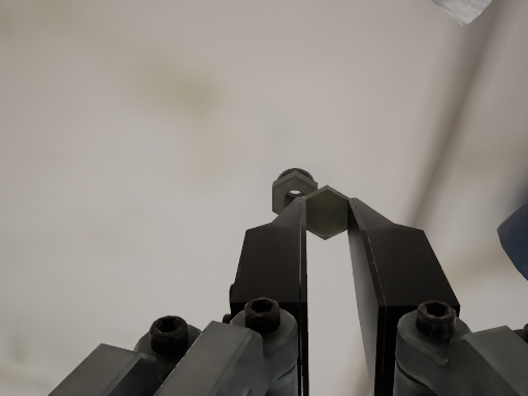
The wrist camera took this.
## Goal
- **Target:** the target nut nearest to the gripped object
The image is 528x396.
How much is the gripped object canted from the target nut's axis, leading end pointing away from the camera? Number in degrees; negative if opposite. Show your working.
If it were straight, the gripped object would be seen about 24° from end-on
It's seen about 23° from end-on
Its tail end leans 24 - 23 = 1° toward the camera, so its leading end points away from the camera
Final answer: +1

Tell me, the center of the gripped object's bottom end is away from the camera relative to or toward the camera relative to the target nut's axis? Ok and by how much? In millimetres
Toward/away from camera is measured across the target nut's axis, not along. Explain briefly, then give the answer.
Leading end at (325, 209), target nut at (294, 201)
Gap along the axis ≈ 14.3 mm
Pushed straight on, it lands at (324, 190)
Its miss has a component of 11.4 px toward the camera
Scale that way ≈ 3.04 px/mm
Offset = 11.4 / 3.04 = 3.8 mm
Final answer: Toward, 3.8 mm
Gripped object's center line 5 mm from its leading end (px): (326, 216)
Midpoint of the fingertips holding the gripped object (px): (325, 205)
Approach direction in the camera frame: [0.09, -0.38, 0.92]
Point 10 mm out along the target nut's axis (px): (293, 214)
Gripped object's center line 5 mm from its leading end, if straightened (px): (326, 217)
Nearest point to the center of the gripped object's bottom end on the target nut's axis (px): (292, 221)
